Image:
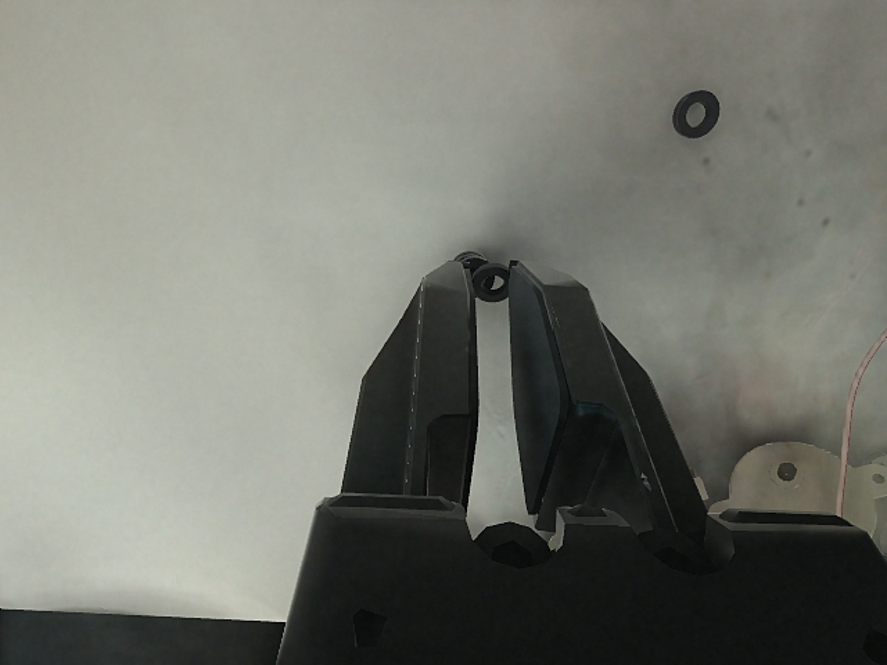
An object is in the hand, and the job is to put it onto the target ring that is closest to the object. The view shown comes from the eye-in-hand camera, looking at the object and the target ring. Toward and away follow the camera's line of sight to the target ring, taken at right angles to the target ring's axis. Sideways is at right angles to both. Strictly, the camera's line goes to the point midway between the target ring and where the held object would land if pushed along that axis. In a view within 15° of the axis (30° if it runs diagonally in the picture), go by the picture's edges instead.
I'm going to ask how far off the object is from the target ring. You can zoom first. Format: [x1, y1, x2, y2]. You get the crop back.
[410, 210, 550, 350]
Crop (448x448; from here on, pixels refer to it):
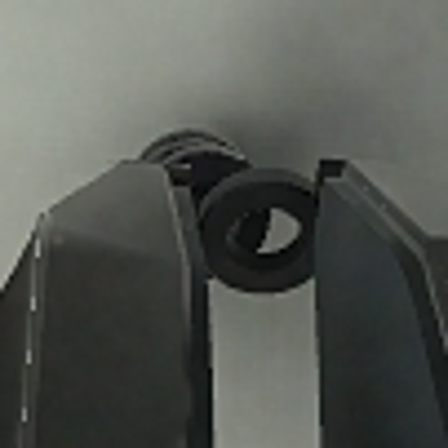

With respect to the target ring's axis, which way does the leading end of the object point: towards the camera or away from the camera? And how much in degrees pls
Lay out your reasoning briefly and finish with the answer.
Leading end at (264, 223)
10 mm back along its center line: (271, 311)
If it were straight, that would be at (286, 270)
The difference has a component of 34.9 px away from the camera
At about 14.58 px/mm, that's 34.9 / 14.58 = 2.4 mm
Its back end leans asin(2.4 / 10) = 14° that way, so its leading end points towards the camera
Answer: Towards, 14 degrees

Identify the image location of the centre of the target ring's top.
(205, 218)

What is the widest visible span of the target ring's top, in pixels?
136 px

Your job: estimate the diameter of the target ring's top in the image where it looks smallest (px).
127 px

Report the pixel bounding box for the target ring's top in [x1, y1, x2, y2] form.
[138, 152, 272, 281]

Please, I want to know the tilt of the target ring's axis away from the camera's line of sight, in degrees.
18 degrees

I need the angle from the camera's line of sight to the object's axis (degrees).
35 degrees

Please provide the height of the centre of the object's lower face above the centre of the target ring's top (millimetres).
3.0 mm

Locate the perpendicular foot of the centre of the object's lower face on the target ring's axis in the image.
(209, 230)

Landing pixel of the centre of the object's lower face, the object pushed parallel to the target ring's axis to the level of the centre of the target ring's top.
(258, 210)
